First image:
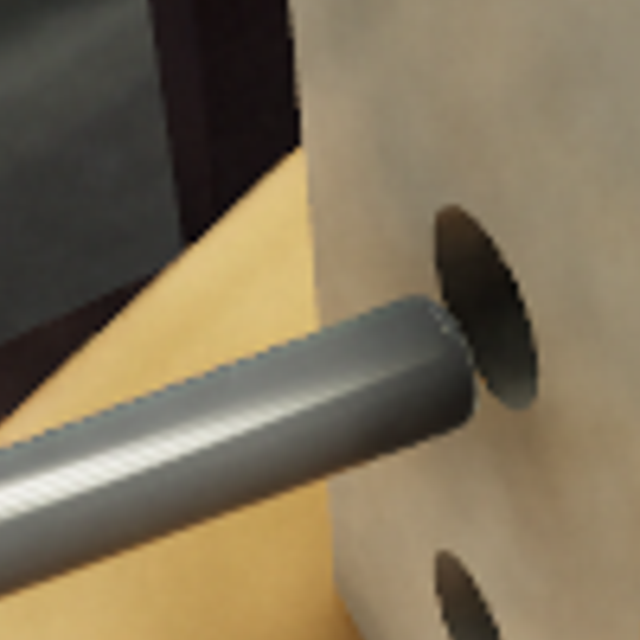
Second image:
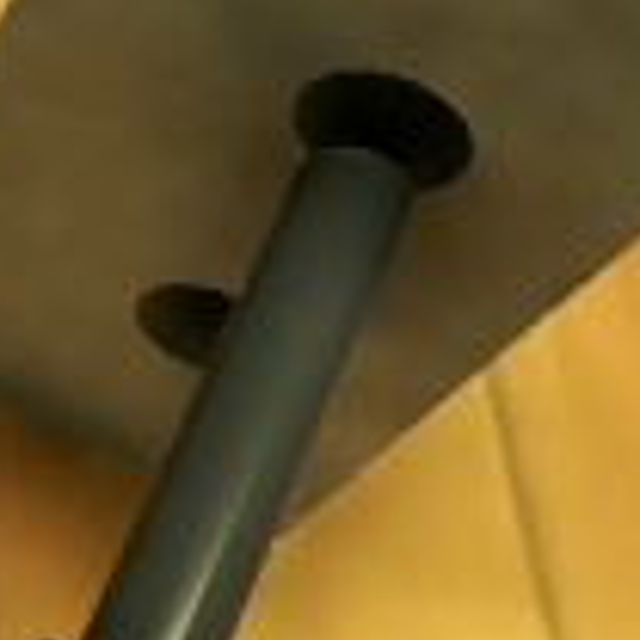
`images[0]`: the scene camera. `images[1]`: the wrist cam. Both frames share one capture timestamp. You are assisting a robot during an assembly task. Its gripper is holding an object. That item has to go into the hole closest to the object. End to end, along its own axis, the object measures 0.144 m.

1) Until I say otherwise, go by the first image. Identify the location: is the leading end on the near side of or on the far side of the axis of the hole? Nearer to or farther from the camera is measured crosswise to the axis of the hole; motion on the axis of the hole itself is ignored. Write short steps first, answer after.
The first image: leading end at x=458, y=352, hole at x=484, y=309
The second image: leading end at x=364, y=173, hole at x=382, y=133
Let g be the gap along the axis, d the offset away from the first image's camera, and s the offset downward in the first image
s ≈ 2.5 mm
In the first image it looks 3.1 mm out along the axis: 0.94 g + 0.34 d = 3.1
In the second image it looks -0.4 mm across the axis (right is positive): -0.82 d + 0.58 s = -0.4
Solving: g = 2.5 mm, d = 2.3 mm
So: Far side
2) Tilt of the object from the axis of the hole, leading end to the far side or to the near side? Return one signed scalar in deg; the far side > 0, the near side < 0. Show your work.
If it were straight, the object would be seen about 71° from end-on
It's seen about 77° from end-on
Its rear end leans 77 - 71 = 6° to the far side, so its leading end points to the near side
So: -6
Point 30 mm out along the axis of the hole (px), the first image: x=127, y=444
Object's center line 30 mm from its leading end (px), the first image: x=100, y=487
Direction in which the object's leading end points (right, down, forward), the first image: [0.94, -0.35, -0.03]
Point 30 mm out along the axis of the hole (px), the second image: x=295, y=401
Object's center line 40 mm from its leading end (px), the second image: x=205, y=540
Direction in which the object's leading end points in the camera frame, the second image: [0.34, -0.80, 0.49]
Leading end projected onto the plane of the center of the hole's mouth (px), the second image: x=370, y=153
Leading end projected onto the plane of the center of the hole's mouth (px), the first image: x=486, y=342
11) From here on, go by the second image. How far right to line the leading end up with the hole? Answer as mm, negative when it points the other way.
+0.4
